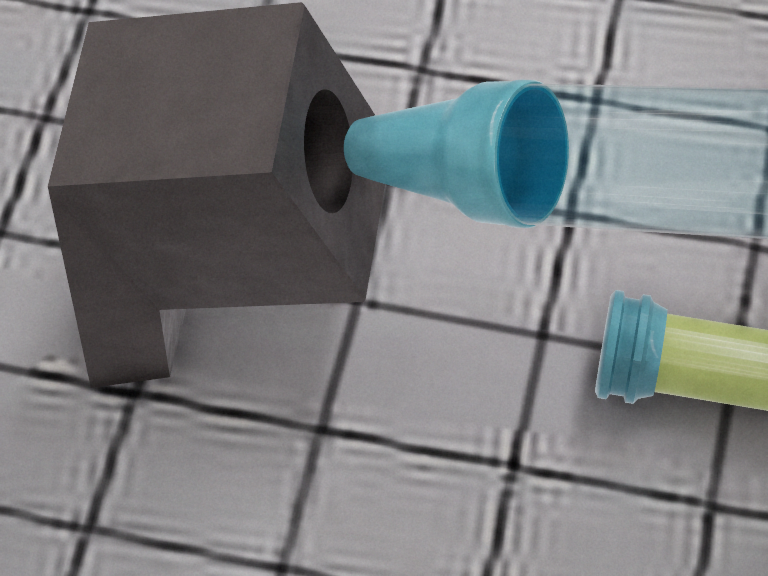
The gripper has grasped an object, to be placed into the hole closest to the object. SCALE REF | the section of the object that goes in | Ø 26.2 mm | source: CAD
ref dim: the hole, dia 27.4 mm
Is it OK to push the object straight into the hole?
No. Tilt the object's back end 5 deg toward the top of the picture and 13 deg to the far side, pivoting on its leading end. Shift the object 0.5 mm toward the bottom of the picture and 6.7 mm to the near side. Then slide it straight in.
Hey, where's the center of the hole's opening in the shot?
(329, 151)
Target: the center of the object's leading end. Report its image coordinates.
(357, 147)
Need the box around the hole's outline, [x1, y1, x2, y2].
[304, 89, 352, 213]
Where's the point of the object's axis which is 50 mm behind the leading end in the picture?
(551, 155)
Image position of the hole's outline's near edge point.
(304, 153)
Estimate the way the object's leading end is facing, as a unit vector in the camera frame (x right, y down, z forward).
[-0.82, -0.07, 0.56]
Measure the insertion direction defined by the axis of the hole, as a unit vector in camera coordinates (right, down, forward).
[-0.93, 0.04, 0.37]
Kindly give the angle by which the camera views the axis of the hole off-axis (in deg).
67 deg
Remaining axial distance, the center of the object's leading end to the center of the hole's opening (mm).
4.0 mm
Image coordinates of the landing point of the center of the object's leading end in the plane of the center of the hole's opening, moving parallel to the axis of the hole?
(340, 148)
